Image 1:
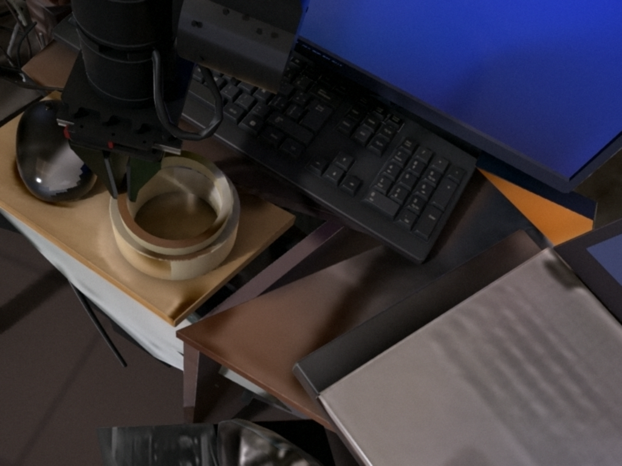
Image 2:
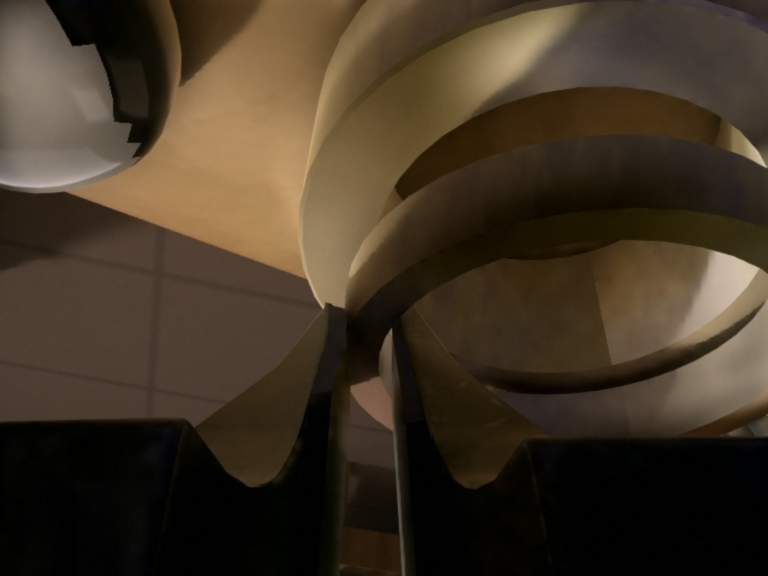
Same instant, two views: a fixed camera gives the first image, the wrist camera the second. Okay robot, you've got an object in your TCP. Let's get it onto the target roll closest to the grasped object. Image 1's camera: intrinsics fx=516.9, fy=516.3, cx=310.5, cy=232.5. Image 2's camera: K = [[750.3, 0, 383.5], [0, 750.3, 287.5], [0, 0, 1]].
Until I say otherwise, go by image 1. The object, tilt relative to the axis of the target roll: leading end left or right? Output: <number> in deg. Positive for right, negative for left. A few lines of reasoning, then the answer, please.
Leading end at [175, 204]
10 mm back along its center line: [175, 199]
If it were straight, that would be at [175, 198]
The difference has a component of 0.1 px left
At about 1.25 px/mm, that's 0.1 / 1.25 = 0.1 mm
Its back end leans asin(0.1 / 10) = 1° that way, so its leading end points right
Final answer: 1
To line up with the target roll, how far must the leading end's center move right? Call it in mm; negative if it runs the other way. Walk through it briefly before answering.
Leading end at [175, 204], target roll at [176, 204]
Gap along the axis ≈ 7.9 mm
Pushed straight on, it lands at [176, 209]
Its miss has a component of 0.8 px left
Scale that way ≈ 1.2 px/mm
Offset = 0.8 / 1.2 = 0.7 mm
Final answer: 0.7
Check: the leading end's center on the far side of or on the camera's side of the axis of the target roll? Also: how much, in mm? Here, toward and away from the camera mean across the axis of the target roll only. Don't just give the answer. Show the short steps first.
Image 1: leading end at [175, 204], target roll at [176, 204]
Image 2: leading end at [570, 304], target roll at [567, 256]
Let g be the gap along the axis, d the offset away from image 1's camera, and s the offset to the right in image 1
s ≈ -0.6 mm
In image 1 it looks -0.5 mm out along the axis: 0.54 g + 0.84 d = -0.5
In image 2 it looks 9.5 mm out along the axis: 0.71 g - 0.7 d + 0.04 s = 9.5
Solving: g = 7.9 mm, d = -5.6 mm
Final answer: 5.6 mm to the camera's side
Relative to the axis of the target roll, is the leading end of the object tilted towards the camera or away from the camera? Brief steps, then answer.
Leading end at [175, 204]
10 mm back along its center line: [175, 199]
If it were straight, that would be at [175, 198]
The difference has a component of 1.3 px towards the camera
At about 1.02 px/mm, that's 1.3 / 1.02 = 1.3 mm
Its back end leans asin(1.3 / 10) = 7° that way, so its leading end points away from the camera
Final answer: Away
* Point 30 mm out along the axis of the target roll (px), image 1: [176, 184]
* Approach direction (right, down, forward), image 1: [-0.21, 0.49, 0.85]
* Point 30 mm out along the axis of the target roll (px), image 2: [588, 376]
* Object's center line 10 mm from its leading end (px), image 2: [577, 346]
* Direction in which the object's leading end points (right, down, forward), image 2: [0.02, -0.81, 0.59]
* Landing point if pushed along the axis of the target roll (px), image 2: [565, 275]
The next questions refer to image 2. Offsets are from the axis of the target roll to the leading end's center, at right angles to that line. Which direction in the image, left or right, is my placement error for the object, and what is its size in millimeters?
Left, 1.0 mm
